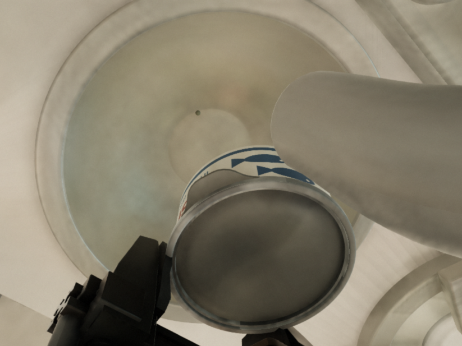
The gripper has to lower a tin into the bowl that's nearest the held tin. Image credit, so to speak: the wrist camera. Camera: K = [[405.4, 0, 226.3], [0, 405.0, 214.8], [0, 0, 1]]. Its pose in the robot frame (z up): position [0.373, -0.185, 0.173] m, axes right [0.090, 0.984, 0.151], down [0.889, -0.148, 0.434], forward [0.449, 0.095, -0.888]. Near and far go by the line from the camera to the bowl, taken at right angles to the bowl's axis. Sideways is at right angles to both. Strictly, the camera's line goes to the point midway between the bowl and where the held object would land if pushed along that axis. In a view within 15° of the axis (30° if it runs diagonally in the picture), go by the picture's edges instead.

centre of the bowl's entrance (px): (225, 184)
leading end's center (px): (253, 216)
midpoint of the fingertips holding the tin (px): (205, 294)
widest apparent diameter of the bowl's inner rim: 315 px
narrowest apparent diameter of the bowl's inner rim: 293 px
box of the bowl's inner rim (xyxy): [61, 11, 372, 308]
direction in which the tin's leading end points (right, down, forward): [-0.01, -0.53, 0.85]
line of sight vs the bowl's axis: 23.2°
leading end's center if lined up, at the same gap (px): (235, 208)
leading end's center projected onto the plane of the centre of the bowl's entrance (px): (241, 191)
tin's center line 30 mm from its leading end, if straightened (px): (271, 254)
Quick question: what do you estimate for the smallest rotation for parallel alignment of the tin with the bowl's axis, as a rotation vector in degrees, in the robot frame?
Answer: [-8, -5, 0]
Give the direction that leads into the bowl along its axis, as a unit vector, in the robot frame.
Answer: [0.00, 0.00, -1.00]
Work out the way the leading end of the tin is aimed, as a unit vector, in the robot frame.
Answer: [-0.09, 0.15, -0.99]
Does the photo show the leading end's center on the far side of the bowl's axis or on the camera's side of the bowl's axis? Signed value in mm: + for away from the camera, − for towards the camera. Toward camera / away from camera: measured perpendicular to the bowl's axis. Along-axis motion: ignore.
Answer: 7
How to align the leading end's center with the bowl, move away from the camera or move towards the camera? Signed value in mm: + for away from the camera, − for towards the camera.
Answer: -7
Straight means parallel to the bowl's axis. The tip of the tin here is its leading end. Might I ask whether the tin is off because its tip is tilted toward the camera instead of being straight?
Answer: Yes
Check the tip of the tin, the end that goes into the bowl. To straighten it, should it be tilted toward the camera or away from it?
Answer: Away from it
